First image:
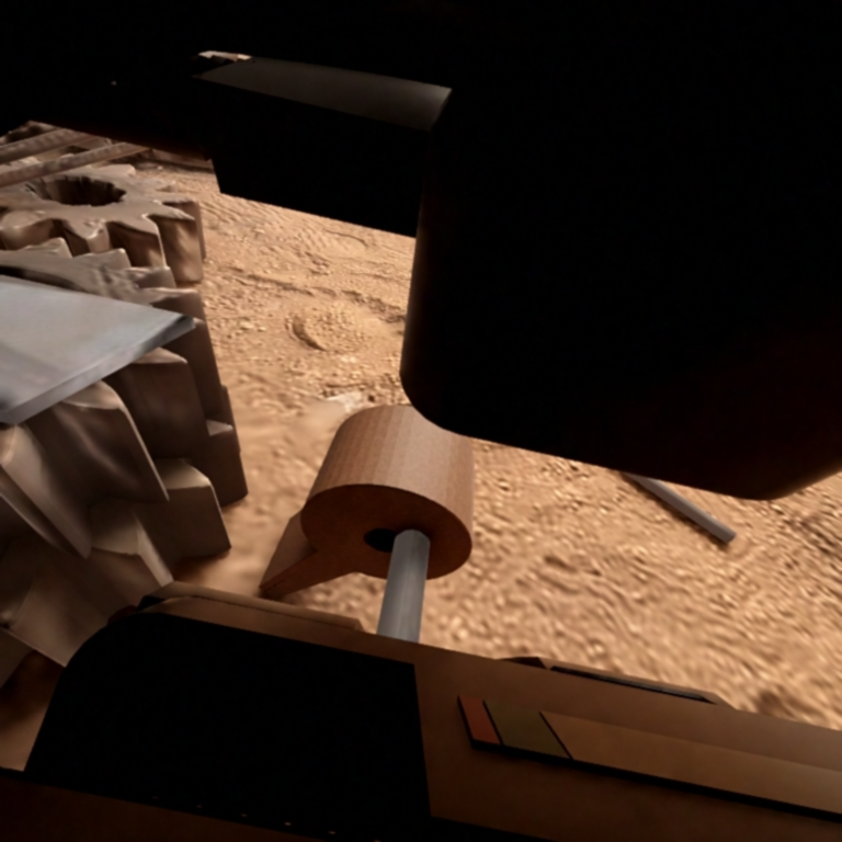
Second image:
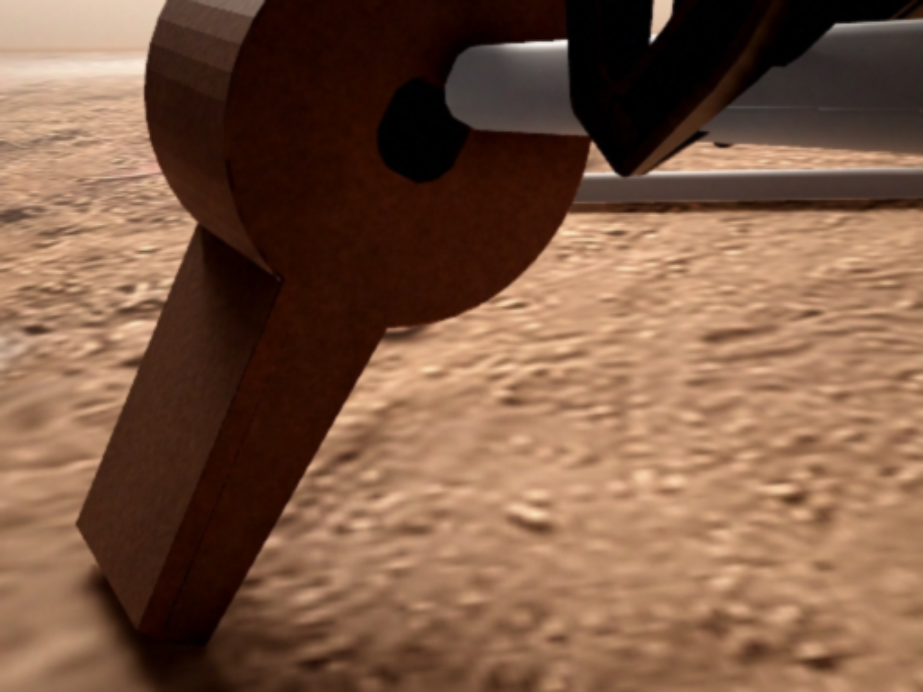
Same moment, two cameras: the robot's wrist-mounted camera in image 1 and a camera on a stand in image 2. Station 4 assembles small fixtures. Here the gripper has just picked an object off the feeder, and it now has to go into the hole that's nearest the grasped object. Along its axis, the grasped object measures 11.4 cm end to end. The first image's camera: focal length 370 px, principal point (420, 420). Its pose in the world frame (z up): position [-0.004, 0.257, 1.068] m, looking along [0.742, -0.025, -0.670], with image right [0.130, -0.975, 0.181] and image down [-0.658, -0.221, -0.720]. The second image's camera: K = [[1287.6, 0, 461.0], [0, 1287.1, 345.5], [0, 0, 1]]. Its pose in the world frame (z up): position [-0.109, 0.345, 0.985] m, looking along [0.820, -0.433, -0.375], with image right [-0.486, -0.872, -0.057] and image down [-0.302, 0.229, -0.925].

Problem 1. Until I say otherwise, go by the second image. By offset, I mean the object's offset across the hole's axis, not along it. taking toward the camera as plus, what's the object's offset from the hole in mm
-7 mm
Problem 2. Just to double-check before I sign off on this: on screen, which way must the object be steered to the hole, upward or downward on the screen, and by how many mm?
Downward, 9 mm
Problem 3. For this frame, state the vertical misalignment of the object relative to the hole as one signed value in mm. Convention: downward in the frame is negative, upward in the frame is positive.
+9 mm
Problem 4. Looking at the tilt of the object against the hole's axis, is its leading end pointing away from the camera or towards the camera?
away
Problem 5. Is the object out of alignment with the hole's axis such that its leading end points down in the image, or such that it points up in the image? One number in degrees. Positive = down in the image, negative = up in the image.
7
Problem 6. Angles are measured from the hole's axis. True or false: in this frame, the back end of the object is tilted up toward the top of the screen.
True
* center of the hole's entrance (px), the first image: (384, 540)
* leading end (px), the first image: (412, 541)
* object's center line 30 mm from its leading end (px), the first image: (399, 626)
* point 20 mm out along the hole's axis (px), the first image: (372, 595)
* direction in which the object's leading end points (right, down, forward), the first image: [0.11, -0.55, 0.83]
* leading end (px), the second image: (479, 87)
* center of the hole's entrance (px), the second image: (424, 130)
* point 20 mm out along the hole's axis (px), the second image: (489, 153)
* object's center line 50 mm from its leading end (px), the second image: (679, 87)
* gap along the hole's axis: 1 mm
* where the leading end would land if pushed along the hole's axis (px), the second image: (476, 86)
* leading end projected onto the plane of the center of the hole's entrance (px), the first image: (412, 539)
